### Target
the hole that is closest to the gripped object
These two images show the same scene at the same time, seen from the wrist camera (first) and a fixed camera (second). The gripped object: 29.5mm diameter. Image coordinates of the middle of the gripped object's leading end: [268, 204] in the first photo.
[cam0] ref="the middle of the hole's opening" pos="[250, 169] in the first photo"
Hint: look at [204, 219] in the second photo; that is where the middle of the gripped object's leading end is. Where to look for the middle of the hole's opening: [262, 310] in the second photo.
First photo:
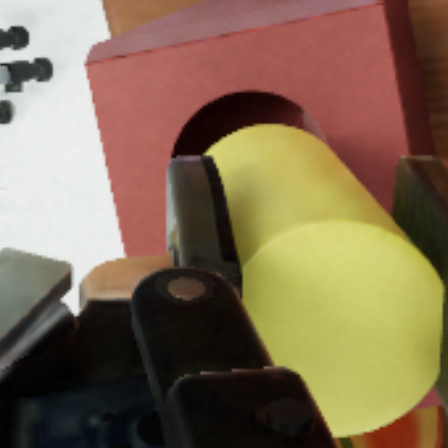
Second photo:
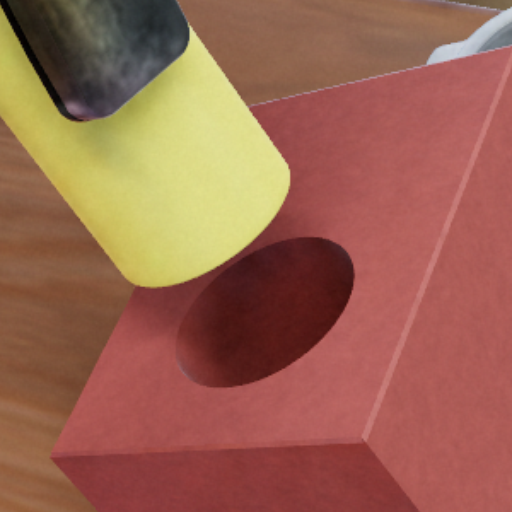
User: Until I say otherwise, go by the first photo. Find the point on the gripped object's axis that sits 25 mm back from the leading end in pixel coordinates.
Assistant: [291, 247]
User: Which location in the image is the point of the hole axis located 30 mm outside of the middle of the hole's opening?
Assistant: [268, 205]
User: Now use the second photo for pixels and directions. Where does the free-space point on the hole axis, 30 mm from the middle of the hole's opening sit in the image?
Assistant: [156, 175]
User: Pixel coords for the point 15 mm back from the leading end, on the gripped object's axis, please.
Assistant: [150, 147]
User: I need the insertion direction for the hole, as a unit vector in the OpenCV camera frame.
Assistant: [0.61, 0.69, 0.39]
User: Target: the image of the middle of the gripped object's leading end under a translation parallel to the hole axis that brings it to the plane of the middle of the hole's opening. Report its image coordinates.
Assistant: [264, 296]
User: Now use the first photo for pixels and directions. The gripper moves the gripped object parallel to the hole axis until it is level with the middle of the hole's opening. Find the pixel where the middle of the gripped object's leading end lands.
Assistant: [257, 183]
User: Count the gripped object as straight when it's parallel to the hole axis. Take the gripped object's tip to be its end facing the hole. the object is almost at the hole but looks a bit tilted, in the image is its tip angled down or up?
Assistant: its tip is angled up.
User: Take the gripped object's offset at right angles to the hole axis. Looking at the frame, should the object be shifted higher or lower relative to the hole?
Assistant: Higher
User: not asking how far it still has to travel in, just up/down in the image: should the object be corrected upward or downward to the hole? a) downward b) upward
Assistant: b
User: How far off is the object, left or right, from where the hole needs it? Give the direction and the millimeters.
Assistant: 1.5 mm right
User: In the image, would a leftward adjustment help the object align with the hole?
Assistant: Yes
